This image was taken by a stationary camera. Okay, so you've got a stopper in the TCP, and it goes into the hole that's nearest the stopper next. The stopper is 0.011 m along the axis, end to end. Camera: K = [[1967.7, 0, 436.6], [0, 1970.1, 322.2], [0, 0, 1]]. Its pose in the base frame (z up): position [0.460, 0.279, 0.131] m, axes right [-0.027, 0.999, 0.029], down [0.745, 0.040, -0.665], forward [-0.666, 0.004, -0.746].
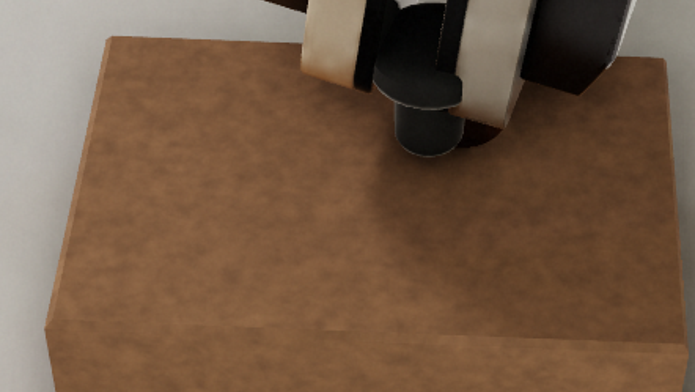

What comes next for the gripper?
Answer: Move the stopper 2.5 mm right and 3.9 mm away from the camera. Then slide it straight in.
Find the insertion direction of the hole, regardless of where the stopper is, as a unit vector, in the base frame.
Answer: [0.00, 0.00, -1.00]
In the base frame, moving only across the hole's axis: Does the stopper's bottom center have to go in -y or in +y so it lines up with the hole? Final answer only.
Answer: +y
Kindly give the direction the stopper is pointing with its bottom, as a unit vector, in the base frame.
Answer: [-0.02, 0.00, -1.00]
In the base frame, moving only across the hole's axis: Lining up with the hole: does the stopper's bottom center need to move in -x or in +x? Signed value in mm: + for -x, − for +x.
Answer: 3.9
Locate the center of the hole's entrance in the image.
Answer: [458, 112]
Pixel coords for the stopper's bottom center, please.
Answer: [428, 136]
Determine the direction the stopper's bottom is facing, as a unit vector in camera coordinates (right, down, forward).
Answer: [-0.02, 0.65, 0.76]
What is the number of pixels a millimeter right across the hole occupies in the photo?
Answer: 11.4
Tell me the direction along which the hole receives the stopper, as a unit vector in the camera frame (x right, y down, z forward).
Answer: [-0.03, 0.67, 0.75]
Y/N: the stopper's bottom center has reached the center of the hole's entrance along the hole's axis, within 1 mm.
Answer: yes
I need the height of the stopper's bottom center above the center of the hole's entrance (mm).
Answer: 0.6
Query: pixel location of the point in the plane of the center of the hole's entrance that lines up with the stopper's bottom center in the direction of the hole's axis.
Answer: [428, 141]
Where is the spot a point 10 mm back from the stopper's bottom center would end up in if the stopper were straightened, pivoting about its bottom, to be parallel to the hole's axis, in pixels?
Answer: [432, 47]
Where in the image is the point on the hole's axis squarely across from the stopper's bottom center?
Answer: [458, 107]
